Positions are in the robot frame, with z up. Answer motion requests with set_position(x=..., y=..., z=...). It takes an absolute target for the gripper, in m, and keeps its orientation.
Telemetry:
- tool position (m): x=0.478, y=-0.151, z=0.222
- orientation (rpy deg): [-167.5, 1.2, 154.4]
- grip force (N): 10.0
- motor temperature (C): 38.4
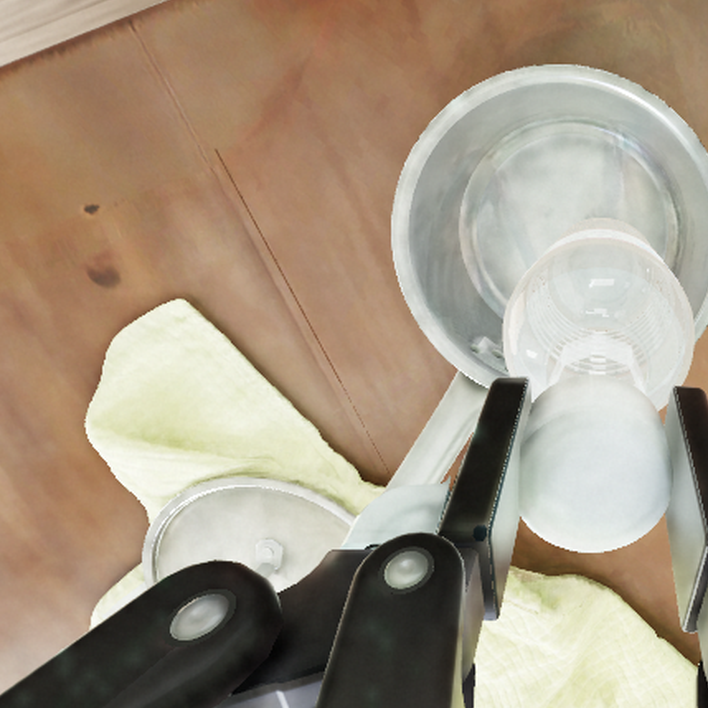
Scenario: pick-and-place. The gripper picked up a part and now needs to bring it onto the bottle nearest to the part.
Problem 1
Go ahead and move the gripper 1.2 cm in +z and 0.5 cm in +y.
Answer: set_position(x=0.478, y=-0.146, z=0.234)
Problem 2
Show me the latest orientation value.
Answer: [-167.5, 1.2, 154.4]
